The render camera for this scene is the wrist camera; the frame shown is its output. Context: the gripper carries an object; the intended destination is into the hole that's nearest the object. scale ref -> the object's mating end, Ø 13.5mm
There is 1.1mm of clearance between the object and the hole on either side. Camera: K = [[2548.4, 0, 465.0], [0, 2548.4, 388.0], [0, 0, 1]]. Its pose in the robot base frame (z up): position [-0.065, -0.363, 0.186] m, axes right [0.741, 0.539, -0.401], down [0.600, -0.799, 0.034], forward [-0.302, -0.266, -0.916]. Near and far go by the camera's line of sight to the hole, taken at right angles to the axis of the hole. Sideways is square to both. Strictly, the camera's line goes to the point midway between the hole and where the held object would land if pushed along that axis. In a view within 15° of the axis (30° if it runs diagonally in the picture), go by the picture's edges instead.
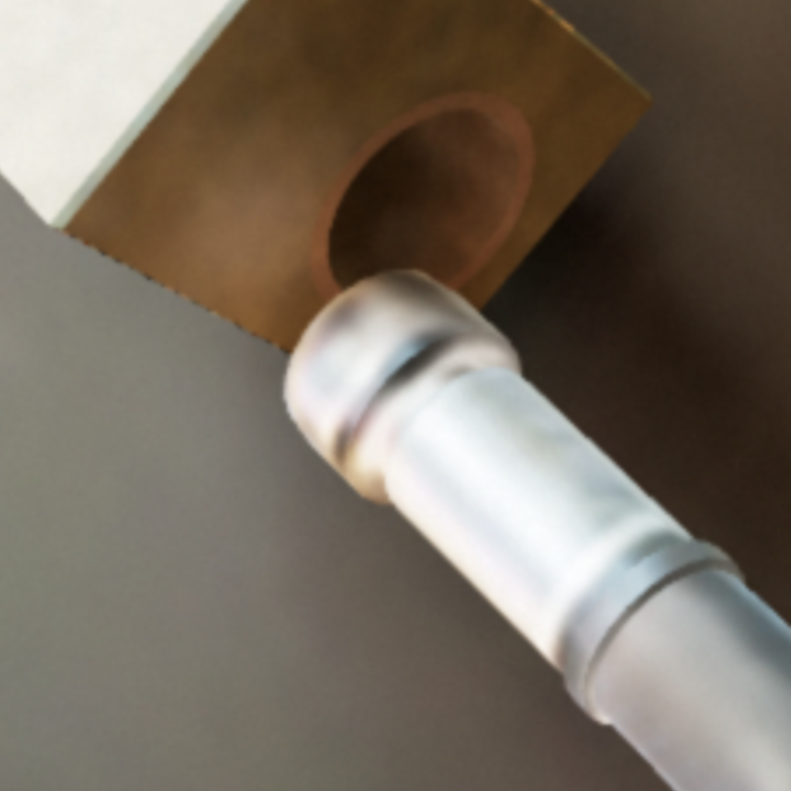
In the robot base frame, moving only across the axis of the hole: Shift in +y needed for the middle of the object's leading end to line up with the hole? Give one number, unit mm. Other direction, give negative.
7.8
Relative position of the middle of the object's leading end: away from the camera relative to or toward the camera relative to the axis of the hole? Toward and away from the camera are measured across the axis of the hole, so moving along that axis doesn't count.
Toward
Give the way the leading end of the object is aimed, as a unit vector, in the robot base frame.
[-0.95, -0.02, -0.31]
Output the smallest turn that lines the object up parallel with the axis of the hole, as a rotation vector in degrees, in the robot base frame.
[0, 0, -1]
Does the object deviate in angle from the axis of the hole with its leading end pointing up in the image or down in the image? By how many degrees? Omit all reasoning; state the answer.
Down, 1 degree
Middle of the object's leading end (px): (358, 344)
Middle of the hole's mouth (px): (424, 209)
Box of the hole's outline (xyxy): [327, 109, 519, 306]
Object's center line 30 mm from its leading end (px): (650, 627)
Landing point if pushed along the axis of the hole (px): (301, 285)
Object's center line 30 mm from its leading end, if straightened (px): (642, 636)
